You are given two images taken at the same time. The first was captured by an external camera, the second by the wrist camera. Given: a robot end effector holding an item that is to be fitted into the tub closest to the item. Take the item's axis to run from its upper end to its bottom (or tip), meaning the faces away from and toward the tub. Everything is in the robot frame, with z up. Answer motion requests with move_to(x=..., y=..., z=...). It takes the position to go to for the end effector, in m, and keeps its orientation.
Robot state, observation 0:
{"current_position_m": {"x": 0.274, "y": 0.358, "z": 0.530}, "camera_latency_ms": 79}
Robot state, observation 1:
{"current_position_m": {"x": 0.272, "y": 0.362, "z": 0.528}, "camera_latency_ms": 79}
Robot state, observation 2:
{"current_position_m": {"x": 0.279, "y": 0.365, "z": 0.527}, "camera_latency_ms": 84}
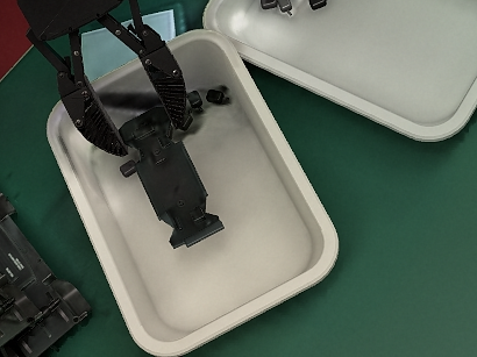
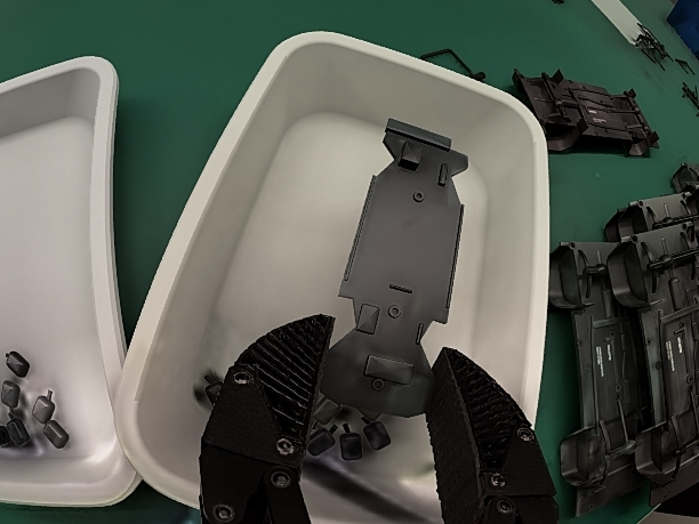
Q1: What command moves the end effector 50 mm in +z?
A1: move_to(x=0.279, y=0.365, z=0.577)

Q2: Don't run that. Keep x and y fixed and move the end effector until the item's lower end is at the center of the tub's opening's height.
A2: move_to(x=0.279, y=0.365, z=0.518)
